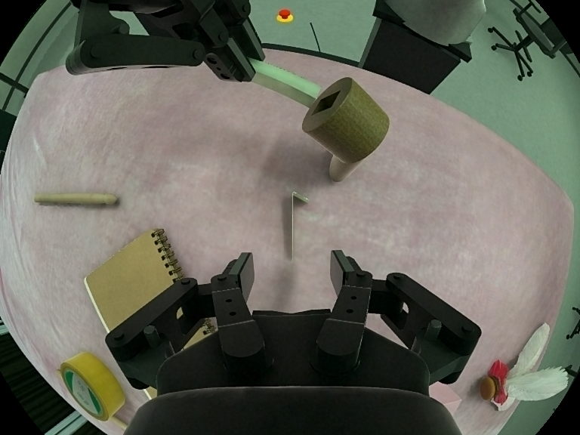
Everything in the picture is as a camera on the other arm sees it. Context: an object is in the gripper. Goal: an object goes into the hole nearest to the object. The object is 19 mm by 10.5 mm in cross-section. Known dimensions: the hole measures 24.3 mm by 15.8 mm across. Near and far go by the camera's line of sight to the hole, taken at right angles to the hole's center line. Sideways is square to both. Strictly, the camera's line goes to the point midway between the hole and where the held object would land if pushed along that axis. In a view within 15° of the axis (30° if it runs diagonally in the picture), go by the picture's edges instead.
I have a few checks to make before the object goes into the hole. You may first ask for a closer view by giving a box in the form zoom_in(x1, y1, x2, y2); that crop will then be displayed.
zoom_in(220, 0, 370, 150)
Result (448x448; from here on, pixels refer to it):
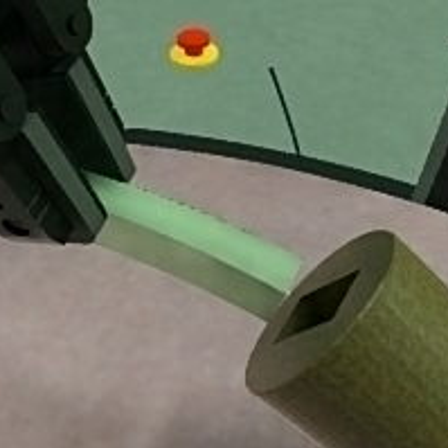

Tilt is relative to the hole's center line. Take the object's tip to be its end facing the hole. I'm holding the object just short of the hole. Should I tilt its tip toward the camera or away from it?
Away from the camera.

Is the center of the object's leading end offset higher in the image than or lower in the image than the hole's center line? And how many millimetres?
Lower, 2 mm

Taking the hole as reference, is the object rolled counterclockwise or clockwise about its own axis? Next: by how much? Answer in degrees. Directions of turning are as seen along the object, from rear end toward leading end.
Clockwise, 5°

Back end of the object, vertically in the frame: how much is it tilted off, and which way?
14°, down

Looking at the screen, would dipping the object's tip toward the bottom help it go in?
Yes

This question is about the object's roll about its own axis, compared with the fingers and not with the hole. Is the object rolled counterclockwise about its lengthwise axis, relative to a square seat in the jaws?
No

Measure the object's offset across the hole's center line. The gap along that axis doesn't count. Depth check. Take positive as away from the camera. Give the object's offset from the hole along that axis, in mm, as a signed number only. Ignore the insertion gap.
+6

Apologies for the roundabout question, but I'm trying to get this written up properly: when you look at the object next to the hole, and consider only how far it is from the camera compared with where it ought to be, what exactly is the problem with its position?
It's too far from the camera

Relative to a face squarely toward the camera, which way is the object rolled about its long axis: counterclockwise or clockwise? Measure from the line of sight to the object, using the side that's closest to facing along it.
Counterclockwise

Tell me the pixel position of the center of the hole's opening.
(315, 307)

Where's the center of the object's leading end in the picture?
(284, 292)

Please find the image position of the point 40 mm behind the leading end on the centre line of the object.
(124, 224)

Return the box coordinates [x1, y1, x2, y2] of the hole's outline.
[272, 268, 361, 344]

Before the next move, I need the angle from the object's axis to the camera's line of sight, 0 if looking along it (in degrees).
87°

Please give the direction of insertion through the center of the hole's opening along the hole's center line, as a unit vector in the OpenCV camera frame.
[0.78, 0.43, 0.45]

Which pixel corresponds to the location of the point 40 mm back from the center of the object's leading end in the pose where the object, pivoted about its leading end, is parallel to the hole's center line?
(143, 187)
